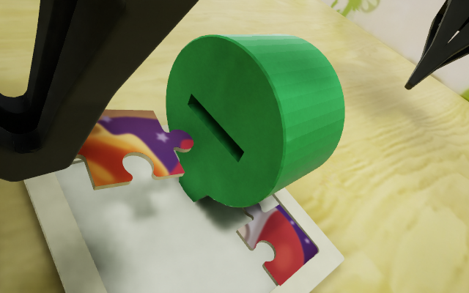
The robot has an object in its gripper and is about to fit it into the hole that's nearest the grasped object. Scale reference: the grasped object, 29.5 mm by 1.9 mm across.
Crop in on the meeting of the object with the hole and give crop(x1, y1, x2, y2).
crop(20, 40, 240, 260)
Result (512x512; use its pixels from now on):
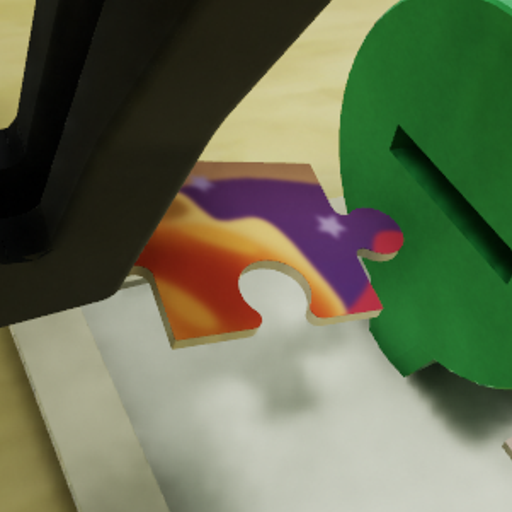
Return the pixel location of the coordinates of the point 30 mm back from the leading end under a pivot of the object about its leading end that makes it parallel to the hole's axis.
[223, 285]
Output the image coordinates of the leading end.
[398, 232]
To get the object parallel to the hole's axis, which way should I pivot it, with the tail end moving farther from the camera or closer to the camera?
farther
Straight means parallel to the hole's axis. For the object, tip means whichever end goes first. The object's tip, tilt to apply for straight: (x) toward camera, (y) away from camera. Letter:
x
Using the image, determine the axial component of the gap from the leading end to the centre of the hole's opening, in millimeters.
6.6 mm
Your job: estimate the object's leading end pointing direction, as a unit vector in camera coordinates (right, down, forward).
[0.72, -0.06, 0.69]
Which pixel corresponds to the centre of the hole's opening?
[450, 201]
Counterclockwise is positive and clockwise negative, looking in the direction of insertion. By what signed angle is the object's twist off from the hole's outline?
-5°
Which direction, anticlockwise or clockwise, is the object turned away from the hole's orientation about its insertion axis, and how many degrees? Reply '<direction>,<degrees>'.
clockwise,5
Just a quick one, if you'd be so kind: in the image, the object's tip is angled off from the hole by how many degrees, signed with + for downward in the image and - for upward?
+11°
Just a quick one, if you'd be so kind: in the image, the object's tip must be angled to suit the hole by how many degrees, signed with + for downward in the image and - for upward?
-11°
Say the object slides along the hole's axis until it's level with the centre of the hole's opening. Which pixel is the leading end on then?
[428, 223]
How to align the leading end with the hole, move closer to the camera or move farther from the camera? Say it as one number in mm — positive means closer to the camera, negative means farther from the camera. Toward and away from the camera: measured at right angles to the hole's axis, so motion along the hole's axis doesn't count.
7.4
